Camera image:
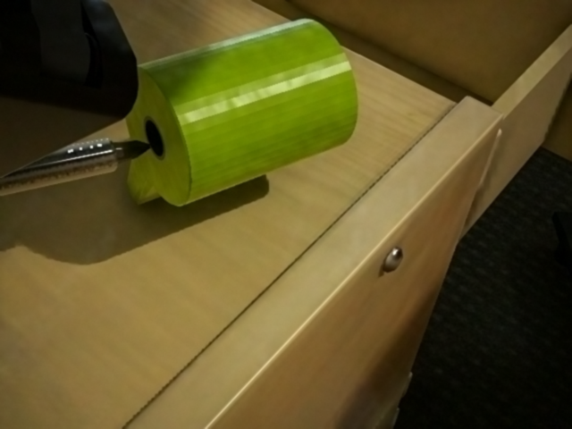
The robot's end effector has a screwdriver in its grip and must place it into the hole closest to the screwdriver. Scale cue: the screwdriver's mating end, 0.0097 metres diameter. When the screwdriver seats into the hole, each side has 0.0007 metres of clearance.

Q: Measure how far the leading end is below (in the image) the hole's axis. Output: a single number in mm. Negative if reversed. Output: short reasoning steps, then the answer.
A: Leading end at [149, 146], hole at [154, 138]
Gap along the axis ≈ 1.7 mm
Pushed straight in, it lands at [154, 144]
Its miss has a component of 6.3 px toward the bottom of the picture
Scale that way ≈ 3.48 px/mm
Offset = 6.3 / 3.48 = 1.8 mm
=> 1.8

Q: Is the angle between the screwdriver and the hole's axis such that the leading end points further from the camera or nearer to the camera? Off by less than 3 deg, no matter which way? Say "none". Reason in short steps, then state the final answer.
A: If it were straight, the screwdriver would be seen about 71° from end-on
It's seen about 64° from end-on
Its back end leans 71 - 64 = 7° nearer to the camera, so its leading end points further from the camera
=> Further

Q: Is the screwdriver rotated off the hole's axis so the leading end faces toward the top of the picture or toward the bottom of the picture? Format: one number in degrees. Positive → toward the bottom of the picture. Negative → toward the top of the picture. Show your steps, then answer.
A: Leading end at [149, 146]
30 mm back along its center line: [50, 166]
If it were straight, that would be at [50, 179]
The difference has a component of 12.4 px toward the top of the picture
At about 3.73 px/mm, that's 12.4 / 3.73 = 3.3 mm
Its back end leans asin(3.3 / 30) = 6° that way, so its leading end points toward the bottom of the picture
=> 6

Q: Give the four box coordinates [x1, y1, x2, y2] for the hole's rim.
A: [145, 120, 163, 156]

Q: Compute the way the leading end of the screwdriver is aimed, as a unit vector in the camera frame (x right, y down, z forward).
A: [0.80, -0.23, 0.56]

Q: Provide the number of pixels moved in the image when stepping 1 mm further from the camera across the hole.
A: 1.2
